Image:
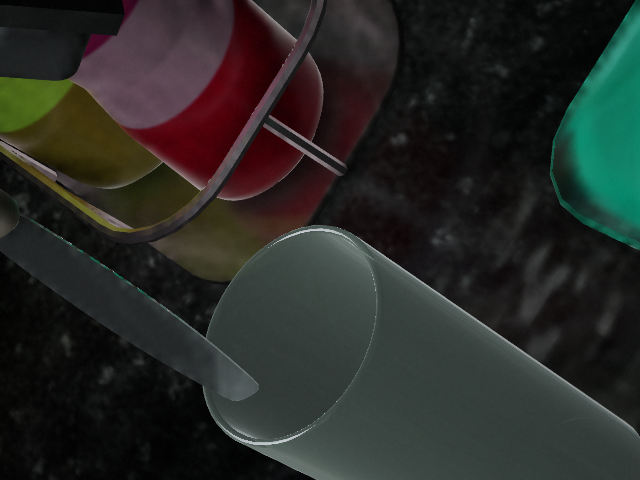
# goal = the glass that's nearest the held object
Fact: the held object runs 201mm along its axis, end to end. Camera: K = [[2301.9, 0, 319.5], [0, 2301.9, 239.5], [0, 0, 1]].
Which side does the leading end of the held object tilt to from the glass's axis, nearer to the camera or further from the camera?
further

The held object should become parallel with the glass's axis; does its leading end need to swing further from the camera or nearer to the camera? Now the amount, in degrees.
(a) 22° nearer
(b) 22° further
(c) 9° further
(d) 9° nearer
d
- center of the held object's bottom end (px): [249, 394]
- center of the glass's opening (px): [288, 333]
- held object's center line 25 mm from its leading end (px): [201, 364]
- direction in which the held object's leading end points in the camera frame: [0.50, 0.38, 0.78]
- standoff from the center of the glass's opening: 2.9 mm
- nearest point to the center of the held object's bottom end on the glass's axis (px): [282, 329]
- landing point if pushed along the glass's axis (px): [256, 398]
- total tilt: 9°
